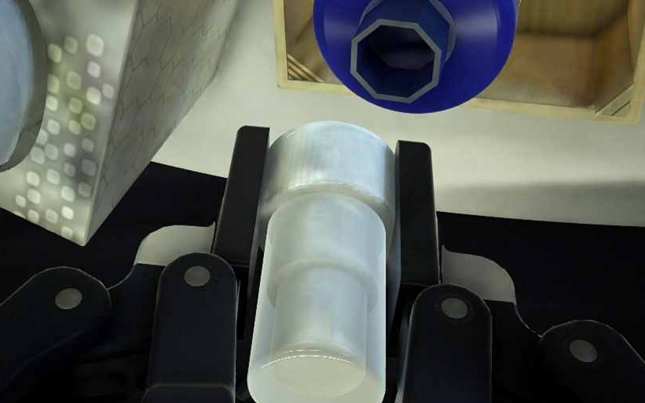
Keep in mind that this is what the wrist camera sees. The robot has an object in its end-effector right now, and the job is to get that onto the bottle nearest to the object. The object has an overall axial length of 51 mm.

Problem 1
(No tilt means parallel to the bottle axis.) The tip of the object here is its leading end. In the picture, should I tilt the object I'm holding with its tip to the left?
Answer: No
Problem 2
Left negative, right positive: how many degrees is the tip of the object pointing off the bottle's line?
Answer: -13°
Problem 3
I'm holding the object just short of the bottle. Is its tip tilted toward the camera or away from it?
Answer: Toward the camera.
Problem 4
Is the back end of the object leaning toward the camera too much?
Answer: No
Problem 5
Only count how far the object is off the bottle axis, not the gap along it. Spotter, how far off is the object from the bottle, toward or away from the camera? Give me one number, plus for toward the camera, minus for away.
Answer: -10.1 mm
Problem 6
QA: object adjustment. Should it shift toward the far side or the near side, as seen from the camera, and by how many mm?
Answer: Near side, 10.1 mm
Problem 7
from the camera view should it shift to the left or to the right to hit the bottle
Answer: to the right
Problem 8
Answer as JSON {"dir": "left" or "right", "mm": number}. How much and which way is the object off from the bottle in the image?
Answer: {"dir": "left", "mm": 3.0}
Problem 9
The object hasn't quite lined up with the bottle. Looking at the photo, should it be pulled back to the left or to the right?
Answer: It should be pulled back to the right.
